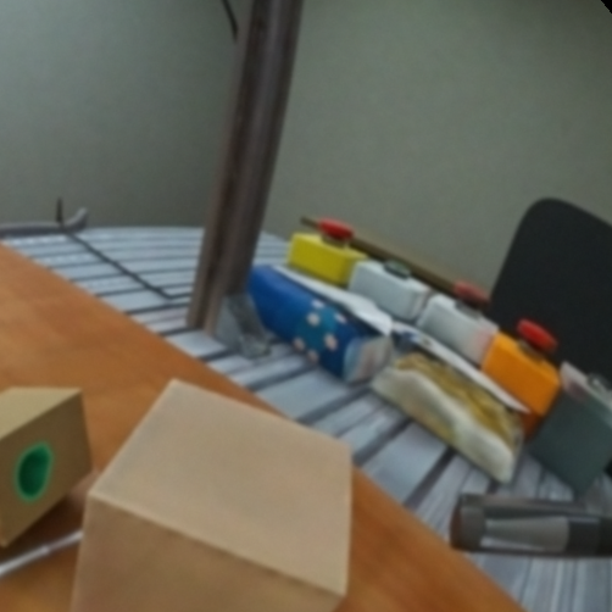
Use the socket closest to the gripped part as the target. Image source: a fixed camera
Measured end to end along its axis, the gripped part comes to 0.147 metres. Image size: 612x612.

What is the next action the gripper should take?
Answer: It's lined up and straight, so guide it straight in.

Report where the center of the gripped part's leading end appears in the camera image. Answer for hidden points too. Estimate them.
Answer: [454, 522]

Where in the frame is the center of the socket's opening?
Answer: [34, 470]

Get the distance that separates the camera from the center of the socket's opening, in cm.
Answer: 14.7 cm

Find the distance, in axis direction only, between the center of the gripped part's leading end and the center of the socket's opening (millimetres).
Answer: 120.4 mm

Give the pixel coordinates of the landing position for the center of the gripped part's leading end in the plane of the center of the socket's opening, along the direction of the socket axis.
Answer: [35, 470]

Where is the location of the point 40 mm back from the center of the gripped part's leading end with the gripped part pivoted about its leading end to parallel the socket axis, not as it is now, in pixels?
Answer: [587, 532]
